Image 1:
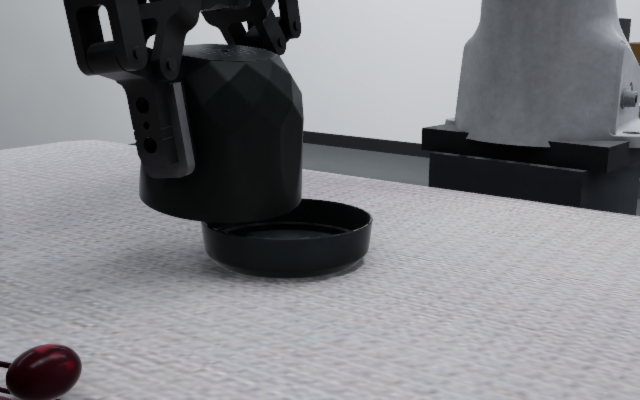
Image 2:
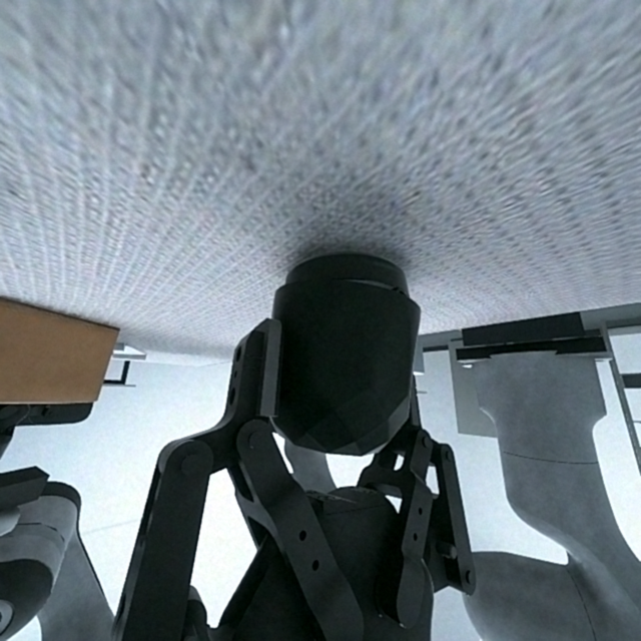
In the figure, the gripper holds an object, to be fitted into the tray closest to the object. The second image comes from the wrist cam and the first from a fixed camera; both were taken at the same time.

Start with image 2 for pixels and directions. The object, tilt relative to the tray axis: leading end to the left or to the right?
right
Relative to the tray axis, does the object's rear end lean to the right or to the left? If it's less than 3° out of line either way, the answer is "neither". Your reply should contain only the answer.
left
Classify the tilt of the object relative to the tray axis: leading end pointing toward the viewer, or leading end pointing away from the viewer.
toward
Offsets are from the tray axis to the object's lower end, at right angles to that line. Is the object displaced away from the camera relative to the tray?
No
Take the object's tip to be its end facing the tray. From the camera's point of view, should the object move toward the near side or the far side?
Toward the far side.
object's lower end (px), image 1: (221, 193)
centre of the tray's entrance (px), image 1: (286, 216)
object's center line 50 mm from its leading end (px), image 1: (224, 86)
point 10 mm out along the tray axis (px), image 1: (287, 196)
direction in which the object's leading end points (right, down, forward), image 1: [-0.07, 0.94, 0.33]
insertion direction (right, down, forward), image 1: [-0.01, 0.98, 0.22]
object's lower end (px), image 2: (345, 307)
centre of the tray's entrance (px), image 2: (344, 305)
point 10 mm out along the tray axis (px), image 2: (344, 319)
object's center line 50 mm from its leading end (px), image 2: (332, 406)
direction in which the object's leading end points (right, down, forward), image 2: [0.15, -0.96, 0.23]
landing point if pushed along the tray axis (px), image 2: (345, 286)
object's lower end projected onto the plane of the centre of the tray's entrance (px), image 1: (221, 219)
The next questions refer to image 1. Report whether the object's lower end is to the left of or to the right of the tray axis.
left
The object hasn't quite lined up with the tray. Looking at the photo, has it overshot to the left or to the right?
It has overshot to the left.
